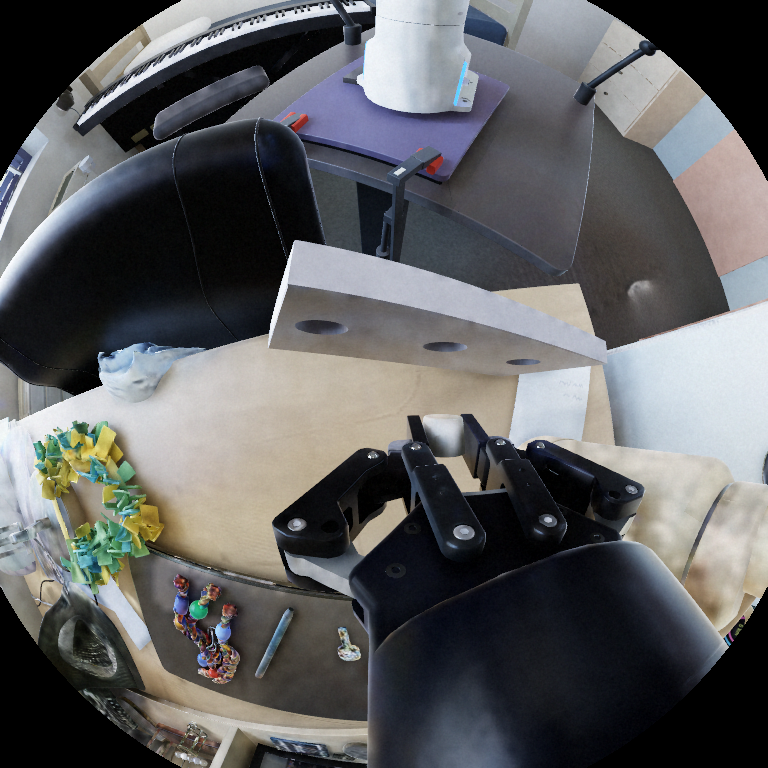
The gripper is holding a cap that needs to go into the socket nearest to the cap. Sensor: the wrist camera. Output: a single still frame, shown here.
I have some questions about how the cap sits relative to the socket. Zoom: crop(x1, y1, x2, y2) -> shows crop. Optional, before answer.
crop(340, 290, 520, 470)
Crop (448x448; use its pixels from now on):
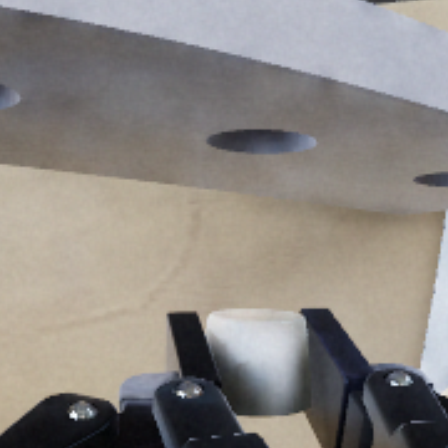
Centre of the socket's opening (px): (261,142)
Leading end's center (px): (256,313)
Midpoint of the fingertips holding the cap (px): (246,349)
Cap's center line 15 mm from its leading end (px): (254,379)
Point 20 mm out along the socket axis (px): (259,230)
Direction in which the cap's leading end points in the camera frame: [0.01, -1.00, -0.01]
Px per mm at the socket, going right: 4.4
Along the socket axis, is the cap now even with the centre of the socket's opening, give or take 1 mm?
No
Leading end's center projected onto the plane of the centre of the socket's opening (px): (261,142)
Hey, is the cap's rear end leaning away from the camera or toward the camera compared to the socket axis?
Away
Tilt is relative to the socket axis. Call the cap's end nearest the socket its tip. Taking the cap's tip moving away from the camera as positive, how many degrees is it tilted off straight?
-6°
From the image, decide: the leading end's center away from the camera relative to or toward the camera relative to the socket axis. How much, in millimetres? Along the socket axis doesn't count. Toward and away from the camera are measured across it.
Unclear from this view: somewhere between 2 mm toward and 9 mm away. I'd look again from closer, or from another side.
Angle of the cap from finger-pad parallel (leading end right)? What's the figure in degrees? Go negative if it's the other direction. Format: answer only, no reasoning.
1
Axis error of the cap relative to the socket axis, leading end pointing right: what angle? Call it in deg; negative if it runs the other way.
-1
